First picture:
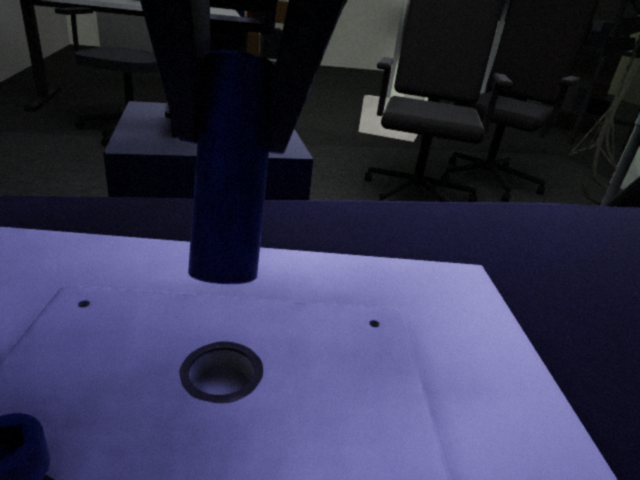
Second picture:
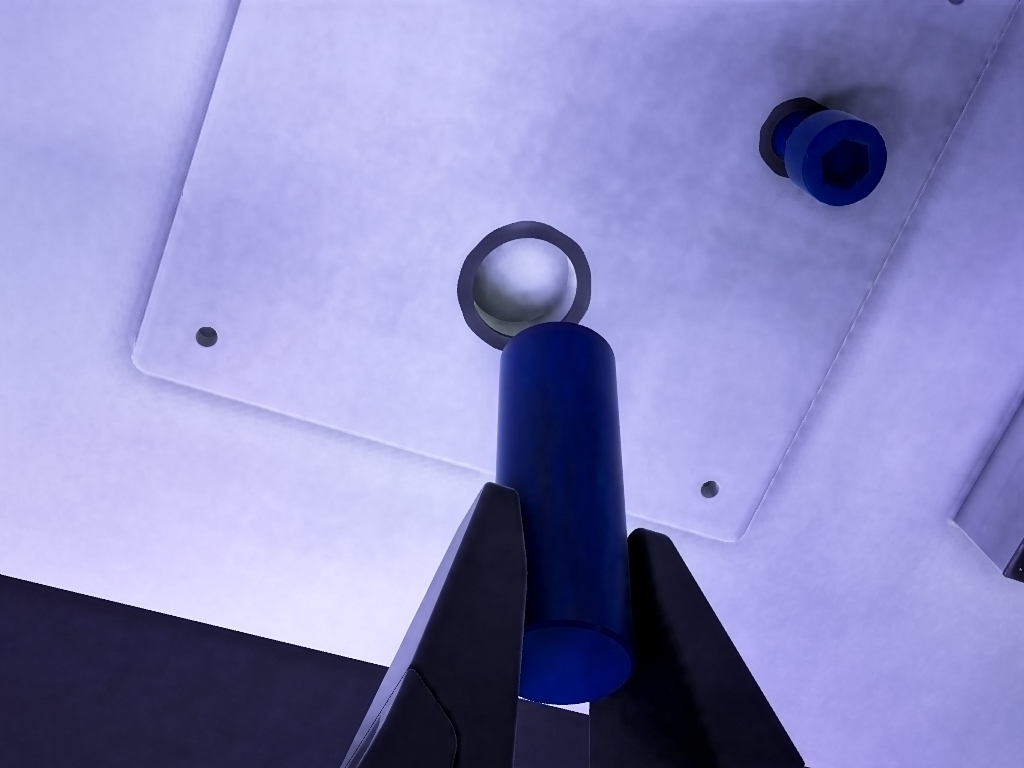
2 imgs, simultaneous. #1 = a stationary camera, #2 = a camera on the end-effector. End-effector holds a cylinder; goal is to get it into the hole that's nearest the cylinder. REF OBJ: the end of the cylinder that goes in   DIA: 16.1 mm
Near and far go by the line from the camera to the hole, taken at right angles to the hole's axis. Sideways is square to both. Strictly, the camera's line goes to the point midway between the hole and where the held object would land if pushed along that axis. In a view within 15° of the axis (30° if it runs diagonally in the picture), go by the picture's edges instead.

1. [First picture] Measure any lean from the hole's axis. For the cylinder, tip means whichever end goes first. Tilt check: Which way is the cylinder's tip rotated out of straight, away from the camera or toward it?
The tip is rotated 21.3° toward the camera.
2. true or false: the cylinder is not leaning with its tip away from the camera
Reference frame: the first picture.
true
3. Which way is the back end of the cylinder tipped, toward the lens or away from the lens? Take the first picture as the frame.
Away from the lens
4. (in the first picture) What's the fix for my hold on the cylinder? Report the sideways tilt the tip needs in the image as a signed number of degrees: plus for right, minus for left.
3.9°
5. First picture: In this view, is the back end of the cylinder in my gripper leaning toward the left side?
No
